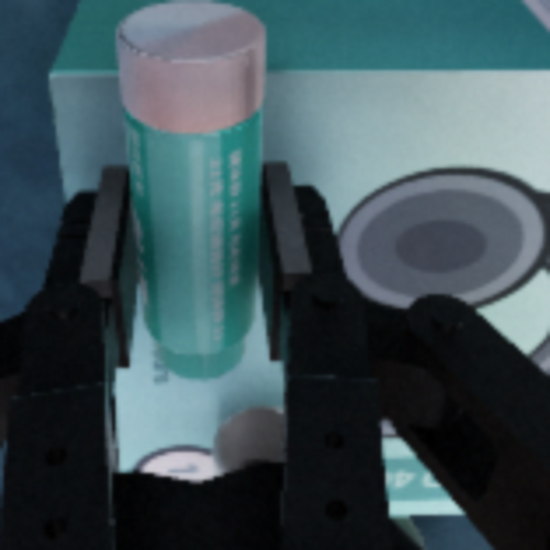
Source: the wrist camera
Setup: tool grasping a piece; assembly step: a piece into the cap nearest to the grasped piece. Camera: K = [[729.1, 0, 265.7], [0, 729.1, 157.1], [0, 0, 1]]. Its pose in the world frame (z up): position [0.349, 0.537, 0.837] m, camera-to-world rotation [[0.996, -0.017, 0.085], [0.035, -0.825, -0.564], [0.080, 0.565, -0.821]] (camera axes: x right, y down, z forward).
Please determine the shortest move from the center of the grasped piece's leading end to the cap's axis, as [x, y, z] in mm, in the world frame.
[15.1, 0.0, 1.5]

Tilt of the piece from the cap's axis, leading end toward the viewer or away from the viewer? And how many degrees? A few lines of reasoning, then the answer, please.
If it were straight, the piece would be seen about 43° from end-on
It's seen about 42° from end-on
Its tail end leans 43 - 42 = 1° toward the viewer, so its leading end points away from the viewer
Answer: away, 1°

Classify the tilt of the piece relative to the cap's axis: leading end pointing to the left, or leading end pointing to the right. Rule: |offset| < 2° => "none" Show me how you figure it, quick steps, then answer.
Leading end at (201, 344)
50 mm back along its center line: (195, 168)
If it were straight, that would be at (197, 165)
The difference has a component of 1.4 px to the left
At about 5.14 px/mm, that's 1.4 / 5.14 = 0.3 mm
Its tail end leans asin(0.3 / 50) = 0° that way
Answer: none

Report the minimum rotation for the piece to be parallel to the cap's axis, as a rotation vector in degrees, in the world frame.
[-1, 0, 0]

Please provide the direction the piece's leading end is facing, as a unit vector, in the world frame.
[0.01, -1.00, 0.00]

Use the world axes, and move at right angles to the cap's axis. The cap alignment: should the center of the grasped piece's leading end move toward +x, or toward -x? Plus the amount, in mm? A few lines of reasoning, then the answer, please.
Move to the right ≈ 15.2 mm, along [1.00, 0.00, 0.05]
Move away from the viewer ≈ -0.7 mm, along [0.05, -0.02, -1.00]
x: 15.2 × 1.0 + -0.7 × 0.05 = 15.2 mm
Answer: +x, 15.2 mm

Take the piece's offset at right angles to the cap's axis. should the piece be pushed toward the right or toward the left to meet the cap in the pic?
toward the right

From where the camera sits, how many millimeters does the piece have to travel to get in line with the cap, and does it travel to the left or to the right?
15.2 mm, to the right
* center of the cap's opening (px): (262, 444)
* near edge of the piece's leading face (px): (199, 380)
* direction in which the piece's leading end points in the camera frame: [-0.03, 0.83, 0.56]
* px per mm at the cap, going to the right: 3.8
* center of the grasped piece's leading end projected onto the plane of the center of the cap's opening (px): (203, 442)
